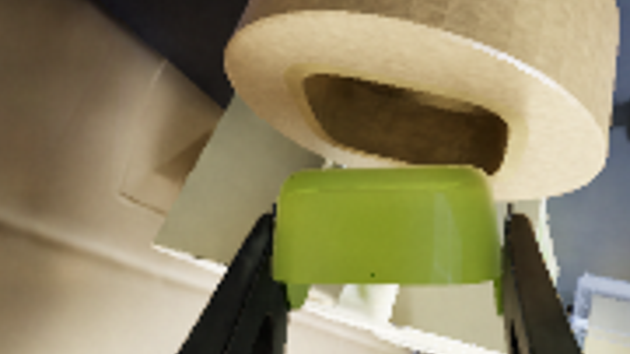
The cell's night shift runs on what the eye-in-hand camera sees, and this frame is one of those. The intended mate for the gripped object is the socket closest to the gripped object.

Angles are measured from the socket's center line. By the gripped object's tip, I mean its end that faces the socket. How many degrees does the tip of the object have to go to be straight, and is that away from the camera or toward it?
16°, away from the camera
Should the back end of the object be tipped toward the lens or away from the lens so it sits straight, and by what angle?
Toward the lens, 16°
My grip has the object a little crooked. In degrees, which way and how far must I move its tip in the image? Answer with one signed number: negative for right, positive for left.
-18°
